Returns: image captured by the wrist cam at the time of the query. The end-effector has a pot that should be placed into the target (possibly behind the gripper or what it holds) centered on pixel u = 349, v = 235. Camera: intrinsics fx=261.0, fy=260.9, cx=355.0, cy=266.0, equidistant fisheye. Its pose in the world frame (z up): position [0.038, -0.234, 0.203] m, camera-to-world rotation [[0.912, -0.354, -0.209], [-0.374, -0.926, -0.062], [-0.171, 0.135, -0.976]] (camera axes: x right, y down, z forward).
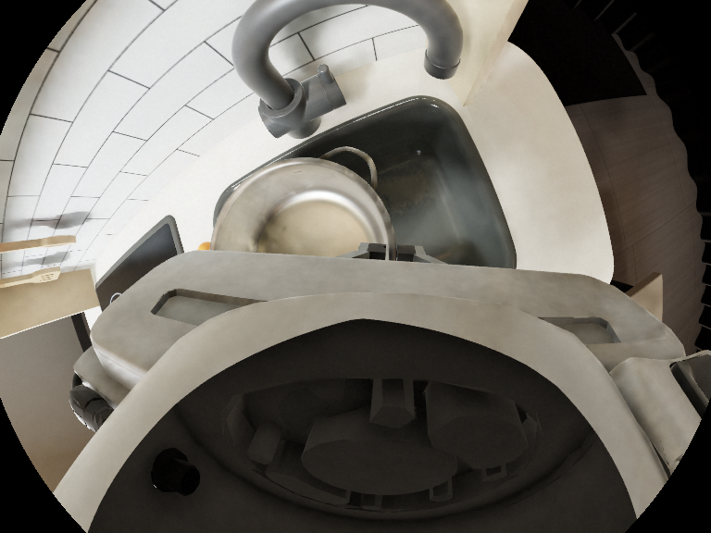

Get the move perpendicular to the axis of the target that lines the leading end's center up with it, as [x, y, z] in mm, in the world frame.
[30.7, 6.4, 0.0]

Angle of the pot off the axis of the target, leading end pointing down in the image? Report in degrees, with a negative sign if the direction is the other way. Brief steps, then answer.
Leading end at (314, 258)
10 mm back along its center line: (310, 257)
If it were straight, that would be at (310, 260)
The difference has a component of 1.8 px up in the image
At about 1.36 px/mm, that's 1.8 / 1.36 = 1.3 mm
Its tail end leans asin(1.3 / 10) = 7° that way, so its leading end points down in the image
=> +7

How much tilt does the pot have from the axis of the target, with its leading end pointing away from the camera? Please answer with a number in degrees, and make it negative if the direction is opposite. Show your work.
If it were straight, the pot would be seen about 20° from end-on
It's seen about 16° from end-on
Its tail end leans 20 - 16 = 4° toward the camera, so its leading end points away from the camera
=> +4

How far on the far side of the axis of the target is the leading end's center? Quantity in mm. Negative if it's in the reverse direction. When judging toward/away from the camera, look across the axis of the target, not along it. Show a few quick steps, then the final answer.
Leading end at (314, 258), target at (349, 235)
Gap along the axis ≈ 8.4 mm
Pushed straight in, it lands at (317, 257)
Its miss has a component of 36.1 px away from the camera
Scale that way ≈ 1.23 px/mm
Offset = 36.1 / 1.23 = 29.3 mm
=> +29.3

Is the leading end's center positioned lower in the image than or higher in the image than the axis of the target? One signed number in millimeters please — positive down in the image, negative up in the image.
+11.1

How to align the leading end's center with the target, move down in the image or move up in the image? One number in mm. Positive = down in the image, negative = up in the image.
-11.1

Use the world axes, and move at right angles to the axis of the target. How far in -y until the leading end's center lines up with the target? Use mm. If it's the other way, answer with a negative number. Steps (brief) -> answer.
Move down in the image ≈ -11.1 mm, along [-0.15, -0.99, 0.00]
Move away from the camera ≈ -29.4 mm, along [-0.99, 0.15, 0.00]
y: -11.1 × -0.99 + -29.4 × 0.15 = 6.6 mm
=> -6.6

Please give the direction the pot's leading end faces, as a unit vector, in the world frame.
[-0.11, -0.12, -0.99]
